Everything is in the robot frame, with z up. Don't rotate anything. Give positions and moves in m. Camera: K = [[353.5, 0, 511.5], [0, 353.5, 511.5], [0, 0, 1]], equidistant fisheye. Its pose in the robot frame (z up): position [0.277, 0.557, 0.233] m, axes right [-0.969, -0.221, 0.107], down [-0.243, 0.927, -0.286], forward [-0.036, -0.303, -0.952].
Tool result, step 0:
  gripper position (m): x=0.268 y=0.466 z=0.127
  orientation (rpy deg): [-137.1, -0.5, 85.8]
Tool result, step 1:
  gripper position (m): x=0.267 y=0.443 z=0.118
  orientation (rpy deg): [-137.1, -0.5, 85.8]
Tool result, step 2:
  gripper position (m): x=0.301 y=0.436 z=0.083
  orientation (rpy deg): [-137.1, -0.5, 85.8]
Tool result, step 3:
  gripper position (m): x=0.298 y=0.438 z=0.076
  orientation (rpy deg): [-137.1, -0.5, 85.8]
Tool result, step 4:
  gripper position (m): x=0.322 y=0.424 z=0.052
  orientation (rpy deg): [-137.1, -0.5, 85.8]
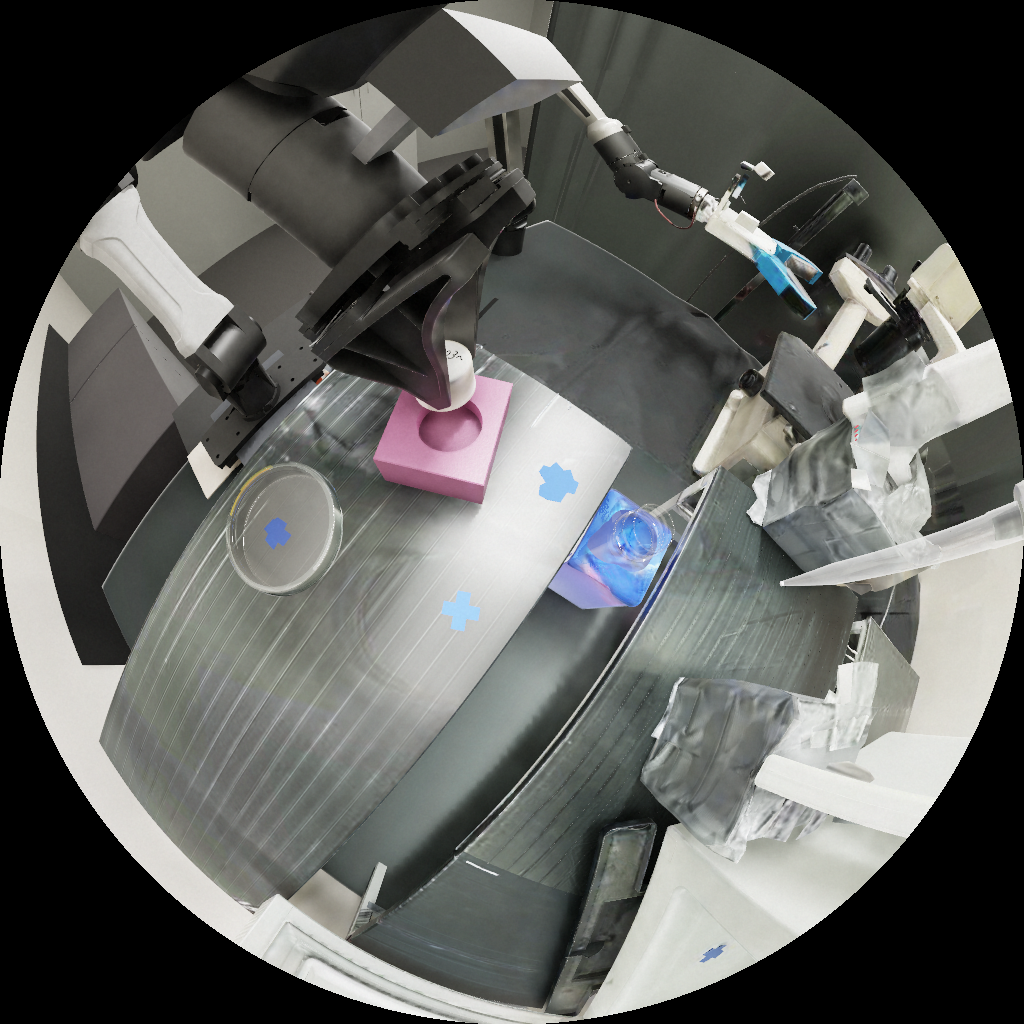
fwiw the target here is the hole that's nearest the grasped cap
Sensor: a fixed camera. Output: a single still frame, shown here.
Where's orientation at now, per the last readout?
[-137.1, -0.5, 85.8]
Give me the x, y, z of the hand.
x=0.322 y=0.424 z=0.052
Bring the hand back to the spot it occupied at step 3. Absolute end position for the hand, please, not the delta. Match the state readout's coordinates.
x=0.298 y=0.438 z=0.076
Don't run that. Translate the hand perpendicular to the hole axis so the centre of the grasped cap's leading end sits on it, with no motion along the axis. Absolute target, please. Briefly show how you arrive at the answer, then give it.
Now at x=0.322 y=0.424 z=0.052
Move by x=-0.010 y=0.022 z=0.000
x: 0.322 - 0.010 = 0.312
y: 0.424 + 0.022 = 0.446
z: 0.052 + 0.000 = 0.052
So: x=0.312 y=0.446 z=0.052
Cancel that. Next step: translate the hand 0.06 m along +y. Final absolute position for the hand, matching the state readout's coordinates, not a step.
x=0.322 y=0.484 z=0.052
